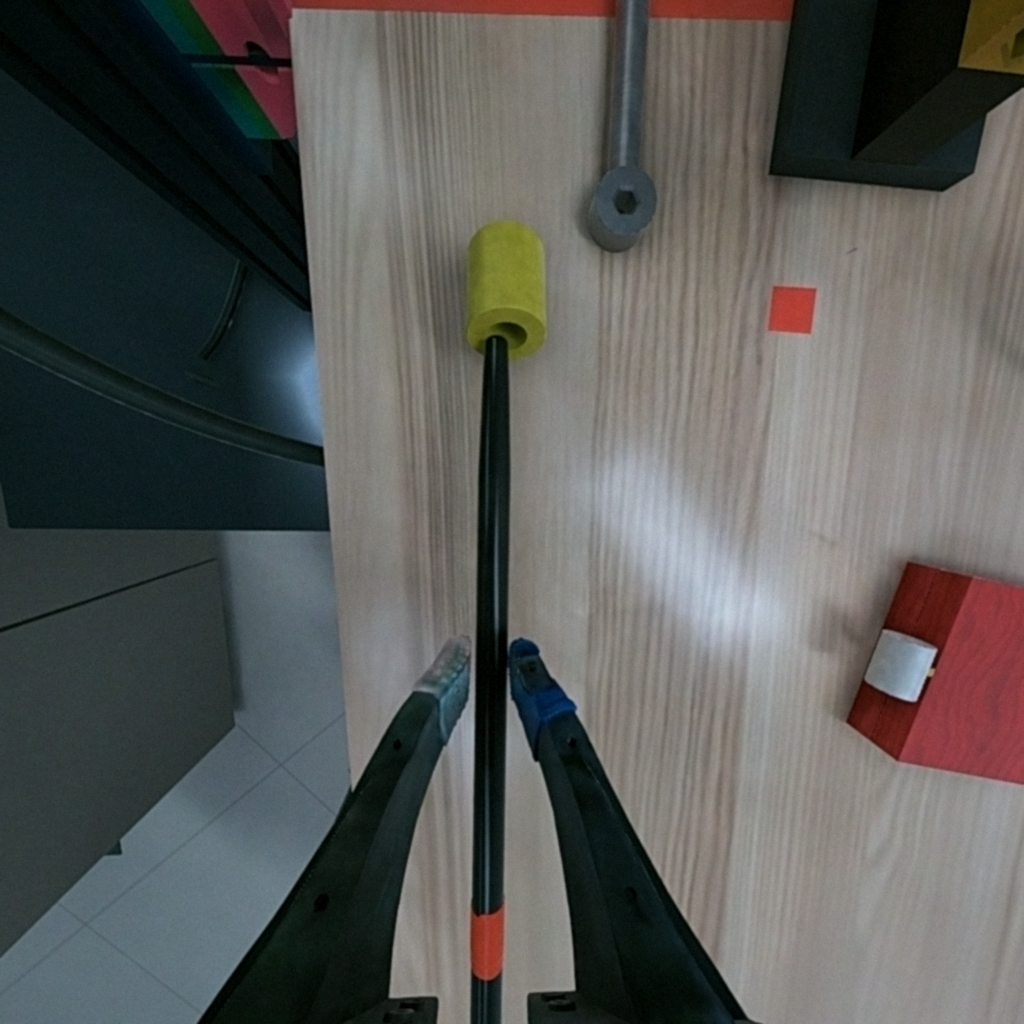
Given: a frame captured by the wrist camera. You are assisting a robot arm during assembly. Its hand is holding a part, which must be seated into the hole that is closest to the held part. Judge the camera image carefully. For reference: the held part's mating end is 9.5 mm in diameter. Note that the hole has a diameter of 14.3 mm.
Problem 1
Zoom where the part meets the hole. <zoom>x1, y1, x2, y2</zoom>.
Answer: <zoom>410, 300, 560, 450</zoom>
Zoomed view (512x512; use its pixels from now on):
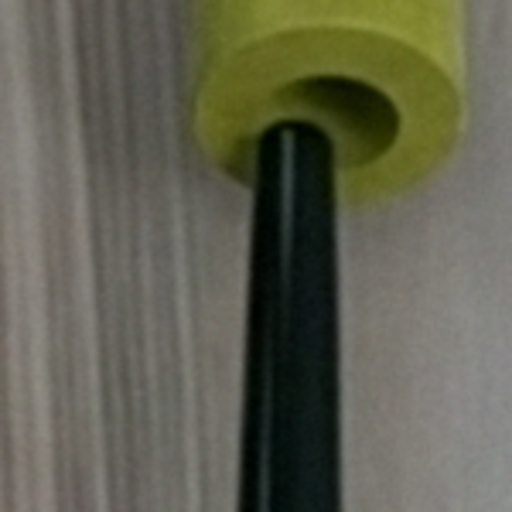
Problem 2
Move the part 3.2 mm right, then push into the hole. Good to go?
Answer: Not yet. Swing the part's tail end 12° toward the camera, pivoting on its leading end. Then make that move, and slide it straight in.
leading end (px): (295, 127)
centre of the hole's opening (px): (328, 126)
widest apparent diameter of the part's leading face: 78 px
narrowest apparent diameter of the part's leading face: 36 px
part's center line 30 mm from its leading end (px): (290, 432)
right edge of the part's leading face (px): (334, 128)
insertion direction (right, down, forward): [-0.01, -0.98, 0.18]
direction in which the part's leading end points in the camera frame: [0.02, -1.00, -0.03]
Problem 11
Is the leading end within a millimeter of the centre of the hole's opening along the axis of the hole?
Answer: yes
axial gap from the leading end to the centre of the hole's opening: 0.3 mm
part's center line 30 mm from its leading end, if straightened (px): (295, 412)
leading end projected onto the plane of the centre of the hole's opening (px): (295, 124)
